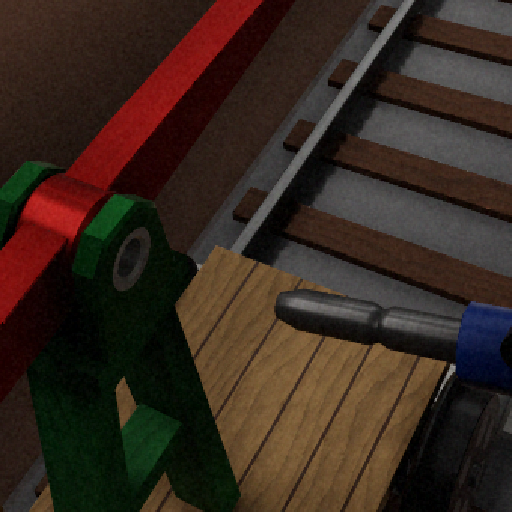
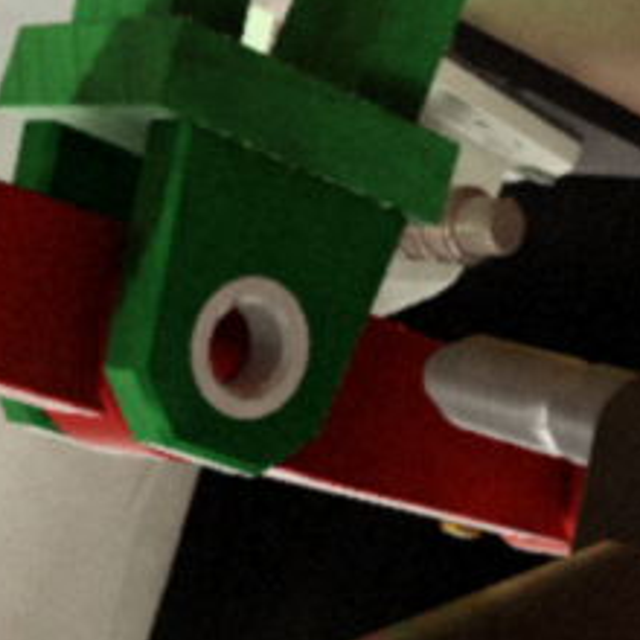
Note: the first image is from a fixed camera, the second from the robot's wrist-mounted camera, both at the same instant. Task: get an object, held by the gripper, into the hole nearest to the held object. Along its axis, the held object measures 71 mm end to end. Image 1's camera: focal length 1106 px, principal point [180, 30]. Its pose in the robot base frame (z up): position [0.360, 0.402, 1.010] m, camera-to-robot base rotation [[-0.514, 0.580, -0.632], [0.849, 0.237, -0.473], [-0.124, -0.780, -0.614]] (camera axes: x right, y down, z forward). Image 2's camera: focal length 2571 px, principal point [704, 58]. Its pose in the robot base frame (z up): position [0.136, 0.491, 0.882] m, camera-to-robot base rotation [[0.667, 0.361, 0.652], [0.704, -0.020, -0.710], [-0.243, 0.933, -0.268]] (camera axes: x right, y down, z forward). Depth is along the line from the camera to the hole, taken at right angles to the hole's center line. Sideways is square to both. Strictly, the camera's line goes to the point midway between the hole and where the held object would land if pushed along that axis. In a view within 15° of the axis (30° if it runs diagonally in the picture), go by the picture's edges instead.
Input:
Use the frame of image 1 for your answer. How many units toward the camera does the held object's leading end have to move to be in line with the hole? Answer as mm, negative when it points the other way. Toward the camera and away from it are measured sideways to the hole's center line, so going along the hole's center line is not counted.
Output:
0.2

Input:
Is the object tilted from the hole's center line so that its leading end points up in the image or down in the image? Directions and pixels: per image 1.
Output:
down
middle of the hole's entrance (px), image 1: [131, 259]
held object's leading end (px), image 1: [279, 304]
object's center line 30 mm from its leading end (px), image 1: [455, 340]
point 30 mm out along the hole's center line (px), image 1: [278, 319]
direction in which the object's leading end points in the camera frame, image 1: [-0.89, -0.08, 0.46]
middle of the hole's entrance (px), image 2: [250, 347]
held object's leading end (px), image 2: [448, 374]
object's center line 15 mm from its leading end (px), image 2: [555, 404]
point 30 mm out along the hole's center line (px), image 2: [477, 368]
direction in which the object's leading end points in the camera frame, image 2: [-0.59, -0.04, 0.81]
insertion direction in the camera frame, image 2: [-0.71, 0.03, 0.71]
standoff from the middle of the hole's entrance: 29.3 mm
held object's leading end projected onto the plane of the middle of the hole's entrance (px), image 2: [227, 353]
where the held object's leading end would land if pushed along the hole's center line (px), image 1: [136, 247]

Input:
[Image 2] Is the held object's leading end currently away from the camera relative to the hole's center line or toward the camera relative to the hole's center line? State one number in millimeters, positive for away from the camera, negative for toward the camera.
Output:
-2.2
